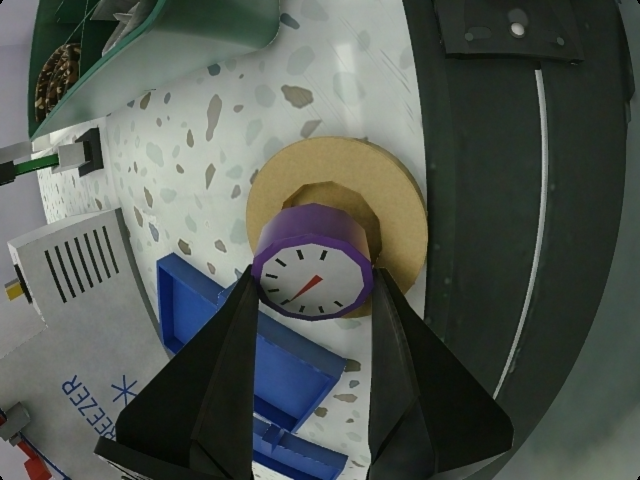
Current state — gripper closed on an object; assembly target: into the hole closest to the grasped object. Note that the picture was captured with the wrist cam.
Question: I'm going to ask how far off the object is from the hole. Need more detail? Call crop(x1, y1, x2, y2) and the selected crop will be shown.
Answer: crop(230, 120, 450, 340)
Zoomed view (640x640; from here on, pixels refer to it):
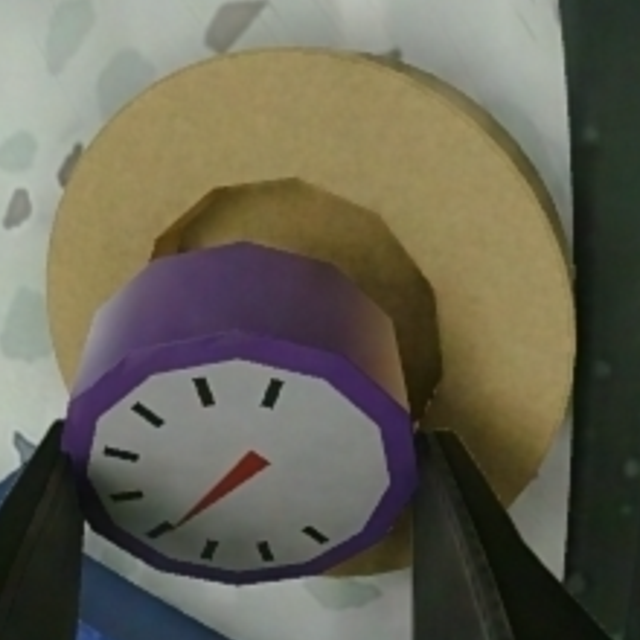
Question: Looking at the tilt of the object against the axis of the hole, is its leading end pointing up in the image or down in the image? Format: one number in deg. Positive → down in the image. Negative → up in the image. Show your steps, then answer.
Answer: Leading end at (242, 380)
20 mm back along its center line: (237, 480)
If it were straight, that would be at (182, 439)
The difference has a component of 38.0 px down in the image
At about 6.85 px/mm, that's 38.0 / 6.85 = 5.5 mm
Its back end leans asin(5.5 / 20) = 16° that way, so its leading end points up in the image
So: -16
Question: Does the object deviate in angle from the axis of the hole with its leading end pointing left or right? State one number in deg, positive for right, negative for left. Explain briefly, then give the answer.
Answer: Leading end at (242, 380)
20 mm back along its center line: (237, 480)
If it were straight, that would be at (182, 439)
The difference has a component of 48.7 px right
At about 7.3 px/mm, that's 48.7 / 7.3 = 6.7 mm
Its back end leans asin(6.7 / 20) = 20° that way, so its leading end points left
So: -20
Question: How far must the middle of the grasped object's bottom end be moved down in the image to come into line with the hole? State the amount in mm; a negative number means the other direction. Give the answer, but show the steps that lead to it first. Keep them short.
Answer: Leading end at (242, 380), hole at (280, 340)
Gap along the axis ≈ 13.0 mm
Pushed straight in, it lands at (273, 350)
Its miss has a component of 11.0 px down in the image
Scale that way ≈ 5.82 px/mm
Offset = 11.0 / 5.82 = 1.9 mm
So: -1.9
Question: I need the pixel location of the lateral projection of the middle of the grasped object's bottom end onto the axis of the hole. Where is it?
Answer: (250, 370)
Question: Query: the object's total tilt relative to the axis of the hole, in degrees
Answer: 26 deg
